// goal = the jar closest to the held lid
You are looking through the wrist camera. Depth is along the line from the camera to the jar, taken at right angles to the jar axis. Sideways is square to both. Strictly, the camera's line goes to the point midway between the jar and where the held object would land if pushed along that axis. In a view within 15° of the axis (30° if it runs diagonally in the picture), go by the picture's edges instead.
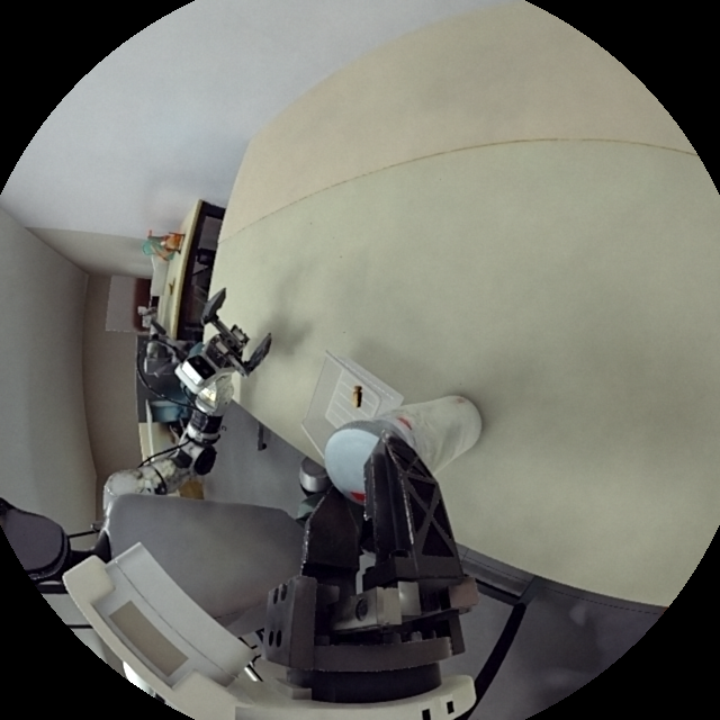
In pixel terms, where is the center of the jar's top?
(379,456)

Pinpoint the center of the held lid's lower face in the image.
(369,462)

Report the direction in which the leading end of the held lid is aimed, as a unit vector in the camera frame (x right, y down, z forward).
[0.50, -0.15, 0.85]

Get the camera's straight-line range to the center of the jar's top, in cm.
15.6 cm

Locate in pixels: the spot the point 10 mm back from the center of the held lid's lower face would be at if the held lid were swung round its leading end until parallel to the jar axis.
(357,467)

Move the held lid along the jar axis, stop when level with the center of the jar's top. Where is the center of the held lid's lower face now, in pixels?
(378,459)

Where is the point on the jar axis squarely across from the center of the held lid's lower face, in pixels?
(371,459)

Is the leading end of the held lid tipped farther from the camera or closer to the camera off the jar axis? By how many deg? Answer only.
farther, 4.9 degrees

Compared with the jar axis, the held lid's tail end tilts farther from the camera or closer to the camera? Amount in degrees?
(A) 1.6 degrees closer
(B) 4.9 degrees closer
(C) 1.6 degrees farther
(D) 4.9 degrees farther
B

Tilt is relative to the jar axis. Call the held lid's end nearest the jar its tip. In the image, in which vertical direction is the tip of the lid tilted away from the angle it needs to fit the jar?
Up

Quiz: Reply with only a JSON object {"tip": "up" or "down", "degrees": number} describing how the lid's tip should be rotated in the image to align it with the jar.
{"tip": "down", "degrees": 14.7}

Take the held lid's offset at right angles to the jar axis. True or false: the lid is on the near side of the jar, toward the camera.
False

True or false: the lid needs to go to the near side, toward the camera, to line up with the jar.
True
